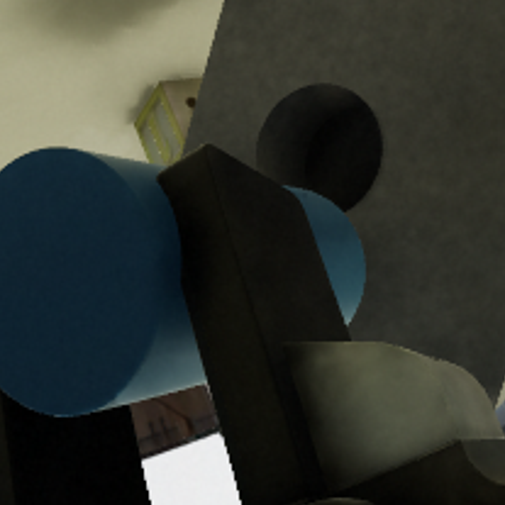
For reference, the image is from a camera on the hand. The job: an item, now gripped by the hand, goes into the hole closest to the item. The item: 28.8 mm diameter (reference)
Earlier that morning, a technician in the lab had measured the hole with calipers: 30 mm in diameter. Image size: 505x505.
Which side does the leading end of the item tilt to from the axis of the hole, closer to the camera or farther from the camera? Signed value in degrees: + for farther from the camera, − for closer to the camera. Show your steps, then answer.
Leading end at [286, 271]
50 mm back along its center line: [98, 281]
If it were straight, that would be at [92, 268]
The difference has a component of 7.9 px closer to the camera
At about 6.84 px/mm, that's 7.9 / 6.84 = 1.2 mm
Its tail end leans asin(1.2 / 50) = 1° that way, so its leading end points farther from the camera
So: +1
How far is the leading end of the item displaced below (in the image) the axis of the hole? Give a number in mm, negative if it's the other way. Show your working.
Leading end at [286, 271], hole at [316, 151]
Gap along the axis ≈ 31.2 mm
Pushed straight in, it lands at [352, 269]
Its miss has a component of 111.4 px down in the image
Scale that way ≈ 4.72 px/mm
Offset = 111.4 / 4.72 = 23.6 mm
So: +23.6
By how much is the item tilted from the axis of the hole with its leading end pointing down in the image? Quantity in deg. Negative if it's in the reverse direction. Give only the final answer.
-1
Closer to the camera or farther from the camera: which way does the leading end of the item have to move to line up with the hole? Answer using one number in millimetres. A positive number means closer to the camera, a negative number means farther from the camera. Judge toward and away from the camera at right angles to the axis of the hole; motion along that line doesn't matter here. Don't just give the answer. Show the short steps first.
Leading end at [286, 271], hole at [316, 151]
Gap along the axis ≈ 31.2 mm
Pushed straight in, it lands at [352, 269]
Its miss has a component of 55.9 px closer to the camera
Scale that way ≈ 4.35 px/mm
Offset = 55.9 / 4.35 = 12.9 mm
So: -12.9
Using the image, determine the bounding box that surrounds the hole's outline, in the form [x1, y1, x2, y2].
[255, 83, 382, 220]
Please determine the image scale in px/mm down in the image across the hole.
4.6
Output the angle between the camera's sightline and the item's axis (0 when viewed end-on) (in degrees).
25°
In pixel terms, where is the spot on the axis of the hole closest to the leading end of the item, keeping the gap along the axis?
[247, 127]
